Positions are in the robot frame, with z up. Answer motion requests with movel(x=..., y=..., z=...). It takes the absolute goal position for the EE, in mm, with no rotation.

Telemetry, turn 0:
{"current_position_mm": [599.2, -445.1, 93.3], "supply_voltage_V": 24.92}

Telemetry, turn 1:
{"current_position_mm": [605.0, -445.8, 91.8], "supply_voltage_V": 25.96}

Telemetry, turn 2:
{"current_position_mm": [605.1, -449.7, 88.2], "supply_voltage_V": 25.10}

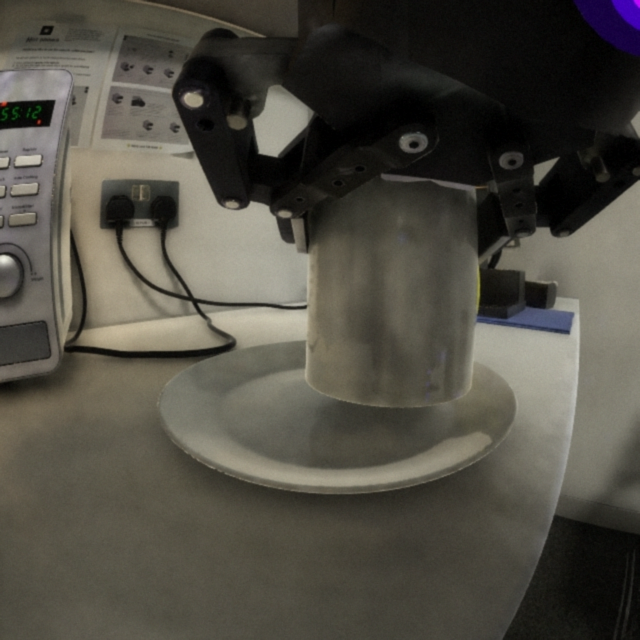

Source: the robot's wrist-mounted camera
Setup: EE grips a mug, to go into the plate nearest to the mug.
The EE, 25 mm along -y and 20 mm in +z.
movel(x=605.1, y=-474.7, z=108.2)
